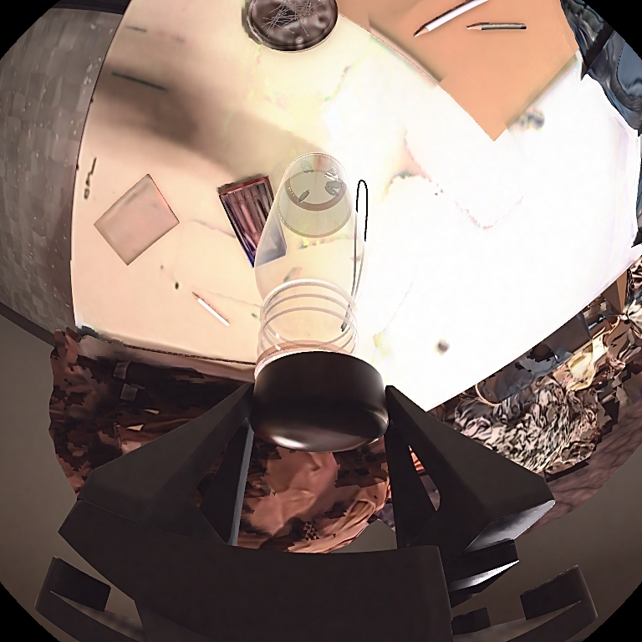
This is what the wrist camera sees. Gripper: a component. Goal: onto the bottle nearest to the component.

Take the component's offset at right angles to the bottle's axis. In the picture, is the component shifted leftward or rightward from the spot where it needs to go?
It's shifted rightward.
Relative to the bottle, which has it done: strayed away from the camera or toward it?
toward
